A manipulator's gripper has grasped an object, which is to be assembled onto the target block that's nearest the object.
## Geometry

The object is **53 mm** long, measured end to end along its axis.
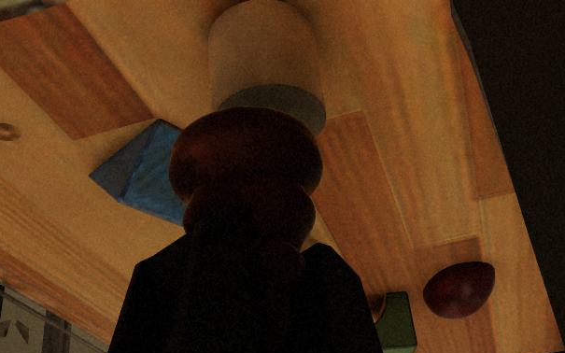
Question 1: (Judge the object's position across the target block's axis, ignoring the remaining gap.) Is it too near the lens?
Yes

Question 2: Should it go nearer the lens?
No
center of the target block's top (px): (269, 123)
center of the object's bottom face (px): (244, 144)
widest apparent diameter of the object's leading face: 134 px
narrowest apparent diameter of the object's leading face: 81 px
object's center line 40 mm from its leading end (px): (256, 310)
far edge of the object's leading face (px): (248, 181)
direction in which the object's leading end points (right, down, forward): [-0.10, -0.83, 0.54]
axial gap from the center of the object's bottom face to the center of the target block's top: 14 mm
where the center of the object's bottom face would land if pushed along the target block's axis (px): (240, 97)
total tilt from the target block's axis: 0°
